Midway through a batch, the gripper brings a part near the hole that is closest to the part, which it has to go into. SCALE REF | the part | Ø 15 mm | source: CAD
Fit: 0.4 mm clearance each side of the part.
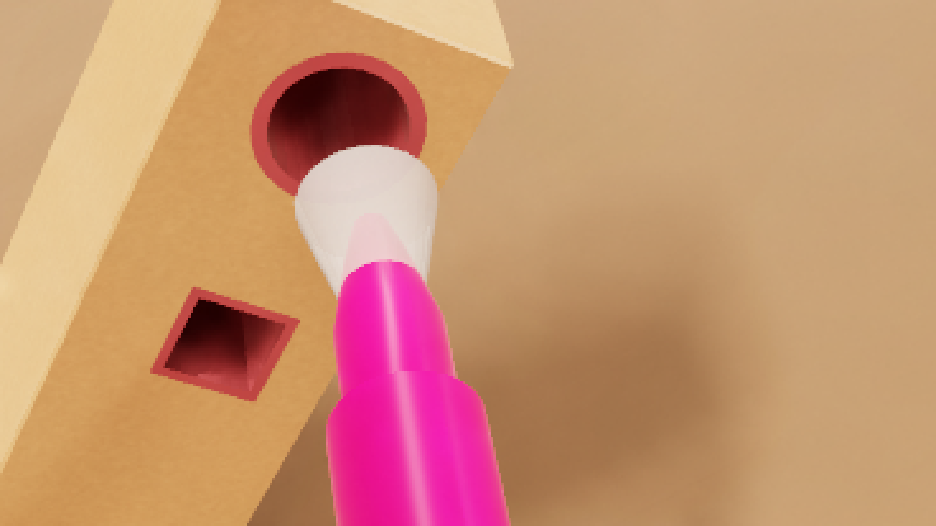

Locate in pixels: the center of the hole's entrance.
(339, 130)
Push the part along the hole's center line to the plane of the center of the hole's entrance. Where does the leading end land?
(351, 121)
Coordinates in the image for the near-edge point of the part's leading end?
(355, 138)
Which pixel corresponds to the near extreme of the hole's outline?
(327, 68)
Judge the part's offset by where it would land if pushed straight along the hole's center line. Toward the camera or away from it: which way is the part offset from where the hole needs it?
Toward
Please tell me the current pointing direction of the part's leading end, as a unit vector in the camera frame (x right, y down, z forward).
[-0.12, -0.72, 0.69]
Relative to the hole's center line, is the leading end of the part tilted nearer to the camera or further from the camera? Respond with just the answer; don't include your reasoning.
nearer
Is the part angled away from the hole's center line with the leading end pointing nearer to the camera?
yes
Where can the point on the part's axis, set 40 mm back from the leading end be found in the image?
(413, 468)
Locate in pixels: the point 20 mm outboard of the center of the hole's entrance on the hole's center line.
(357, 236)
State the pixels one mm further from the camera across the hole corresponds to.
7.7
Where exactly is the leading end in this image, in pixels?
(364, 192)
